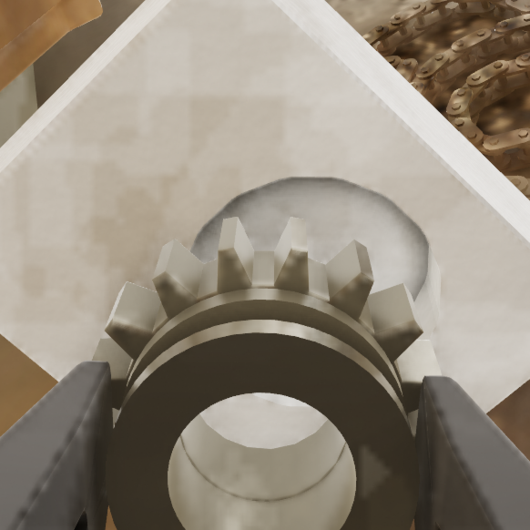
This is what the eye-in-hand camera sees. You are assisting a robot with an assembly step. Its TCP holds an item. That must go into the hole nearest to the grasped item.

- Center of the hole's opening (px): x=310, y=295
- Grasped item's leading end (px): x=264, y=375
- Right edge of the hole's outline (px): x=441, y=294
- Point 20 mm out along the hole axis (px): x=314, y=372
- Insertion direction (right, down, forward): [0.03, -0.30, 0.95]
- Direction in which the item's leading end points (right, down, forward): [0.03, -0.17, 0.99]
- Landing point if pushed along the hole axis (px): x=268, y=232

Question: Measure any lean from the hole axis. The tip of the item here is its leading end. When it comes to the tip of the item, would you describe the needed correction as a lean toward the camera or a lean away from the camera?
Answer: Toward

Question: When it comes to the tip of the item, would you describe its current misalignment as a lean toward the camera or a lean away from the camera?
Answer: Away

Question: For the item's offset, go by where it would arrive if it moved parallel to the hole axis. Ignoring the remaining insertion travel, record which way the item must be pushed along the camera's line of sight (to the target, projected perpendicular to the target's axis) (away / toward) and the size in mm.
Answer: Away, 10.6 mm

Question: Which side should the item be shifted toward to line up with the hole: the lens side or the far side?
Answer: the far side
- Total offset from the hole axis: 12.3 mm
